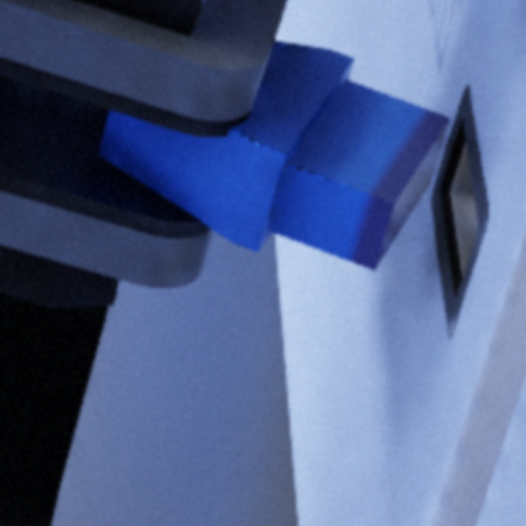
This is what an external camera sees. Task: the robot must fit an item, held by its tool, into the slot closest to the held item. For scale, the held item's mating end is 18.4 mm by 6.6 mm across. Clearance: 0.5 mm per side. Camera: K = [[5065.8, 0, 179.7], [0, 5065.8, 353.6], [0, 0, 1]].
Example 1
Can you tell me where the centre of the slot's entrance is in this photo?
(458, 207)
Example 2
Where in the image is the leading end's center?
(413, 193)
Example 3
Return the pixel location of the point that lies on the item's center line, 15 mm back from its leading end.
(248, 132)
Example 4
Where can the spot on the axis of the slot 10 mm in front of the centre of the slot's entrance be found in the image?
(345, 183)
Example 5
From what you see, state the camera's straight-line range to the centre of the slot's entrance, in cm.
43.1 cm
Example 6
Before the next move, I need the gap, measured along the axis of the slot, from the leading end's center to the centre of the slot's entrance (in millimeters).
4.6 mm
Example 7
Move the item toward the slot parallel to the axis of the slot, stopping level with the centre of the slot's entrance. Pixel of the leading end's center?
(466, 204)
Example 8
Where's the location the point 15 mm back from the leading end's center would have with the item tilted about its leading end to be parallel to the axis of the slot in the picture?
(240, 157)
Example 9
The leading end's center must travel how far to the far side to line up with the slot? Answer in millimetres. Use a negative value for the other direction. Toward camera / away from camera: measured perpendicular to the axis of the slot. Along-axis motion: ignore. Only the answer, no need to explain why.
3.0
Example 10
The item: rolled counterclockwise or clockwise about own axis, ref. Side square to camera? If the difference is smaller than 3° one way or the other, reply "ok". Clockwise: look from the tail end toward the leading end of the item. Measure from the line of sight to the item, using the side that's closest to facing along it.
clockwise
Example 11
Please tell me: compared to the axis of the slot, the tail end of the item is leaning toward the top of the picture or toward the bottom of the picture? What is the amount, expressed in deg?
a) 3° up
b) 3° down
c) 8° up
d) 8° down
c
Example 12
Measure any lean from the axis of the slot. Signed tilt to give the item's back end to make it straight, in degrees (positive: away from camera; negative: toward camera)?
-17°
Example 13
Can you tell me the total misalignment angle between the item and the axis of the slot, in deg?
19°
